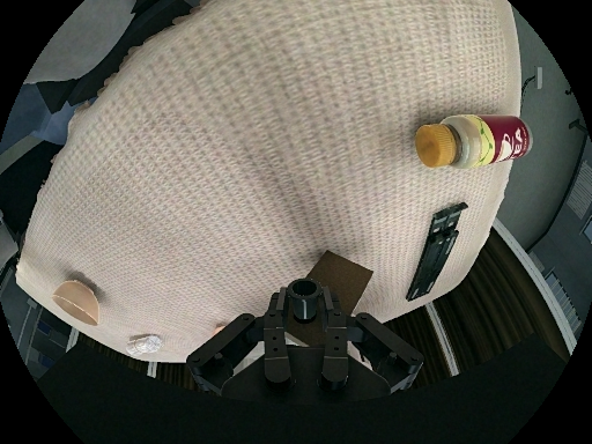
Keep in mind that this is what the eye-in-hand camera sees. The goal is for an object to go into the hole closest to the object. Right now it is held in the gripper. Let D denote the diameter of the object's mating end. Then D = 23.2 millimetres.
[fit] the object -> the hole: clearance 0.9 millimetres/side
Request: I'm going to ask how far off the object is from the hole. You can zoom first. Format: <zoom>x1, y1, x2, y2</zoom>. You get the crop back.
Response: <zoom>250, 260, 370, 380</zoom>
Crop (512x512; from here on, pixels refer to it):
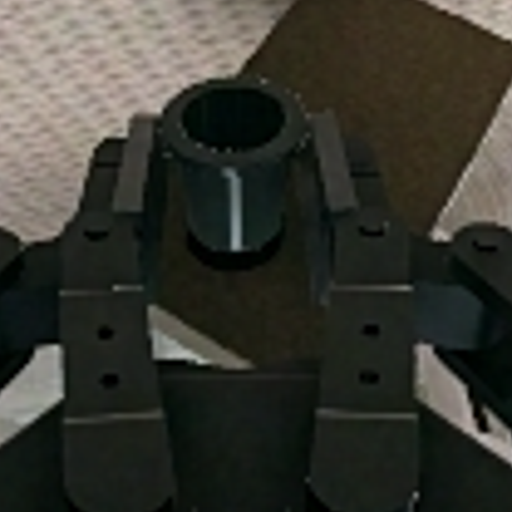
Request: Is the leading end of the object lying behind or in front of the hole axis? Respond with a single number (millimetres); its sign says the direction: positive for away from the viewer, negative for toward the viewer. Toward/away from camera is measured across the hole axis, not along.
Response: -5.8
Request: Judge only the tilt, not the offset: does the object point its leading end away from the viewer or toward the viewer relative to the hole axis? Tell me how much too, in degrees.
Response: 20° toward
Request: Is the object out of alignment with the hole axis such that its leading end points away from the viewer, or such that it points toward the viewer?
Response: Toward
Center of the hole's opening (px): (233, 223)
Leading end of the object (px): (235, 222)
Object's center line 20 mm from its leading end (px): (234, 155)
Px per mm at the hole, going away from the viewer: 3.8
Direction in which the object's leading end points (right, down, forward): [0.04, 0.93, 0.36]
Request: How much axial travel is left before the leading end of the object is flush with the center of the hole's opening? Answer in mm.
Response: Hard to tell at this size: about 8 to 31 mm. A closer look would settle it.
